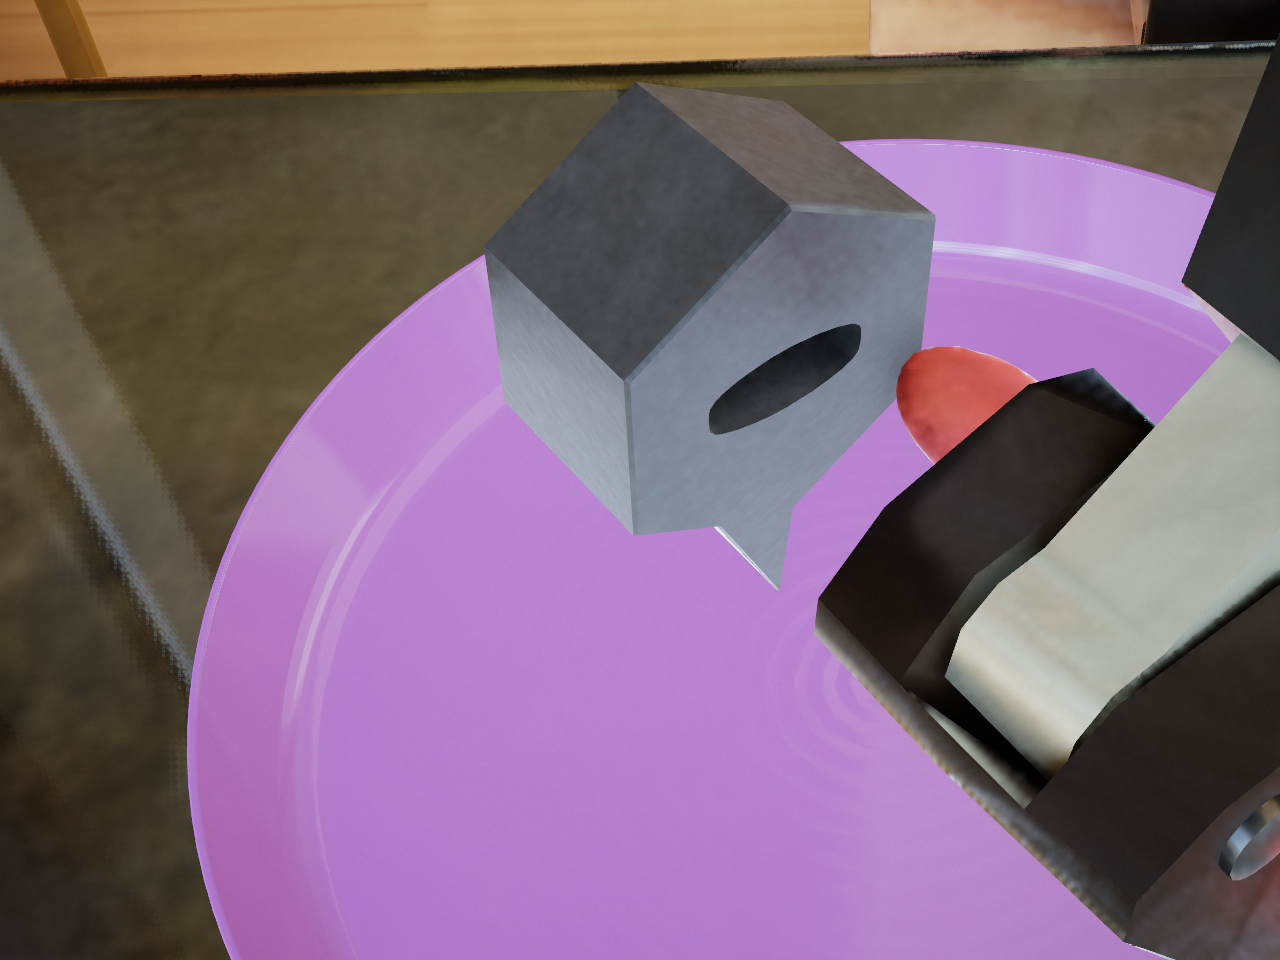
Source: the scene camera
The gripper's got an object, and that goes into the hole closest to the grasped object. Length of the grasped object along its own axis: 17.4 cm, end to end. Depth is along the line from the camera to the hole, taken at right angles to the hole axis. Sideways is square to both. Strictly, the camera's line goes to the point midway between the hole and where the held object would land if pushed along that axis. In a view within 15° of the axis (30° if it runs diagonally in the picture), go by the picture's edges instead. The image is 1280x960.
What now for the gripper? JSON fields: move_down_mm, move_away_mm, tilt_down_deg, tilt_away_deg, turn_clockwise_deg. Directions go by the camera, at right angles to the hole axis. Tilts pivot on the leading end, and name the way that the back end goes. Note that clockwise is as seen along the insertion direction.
{"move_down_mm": 12.8, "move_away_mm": -5.5, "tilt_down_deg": -3, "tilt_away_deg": -5, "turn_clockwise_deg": 0}
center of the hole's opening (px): [786, 379]
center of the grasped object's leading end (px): [914, 355]
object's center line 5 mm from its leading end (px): [940, 379]
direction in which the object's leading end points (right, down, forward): [-0.58, -0.65, 0.48]
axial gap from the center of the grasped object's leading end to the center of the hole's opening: 8.7 mm
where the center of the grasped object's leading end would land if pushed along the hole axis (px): [869, 317]
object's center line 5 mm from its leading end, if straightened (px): [941, 377]
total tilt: 5.7°
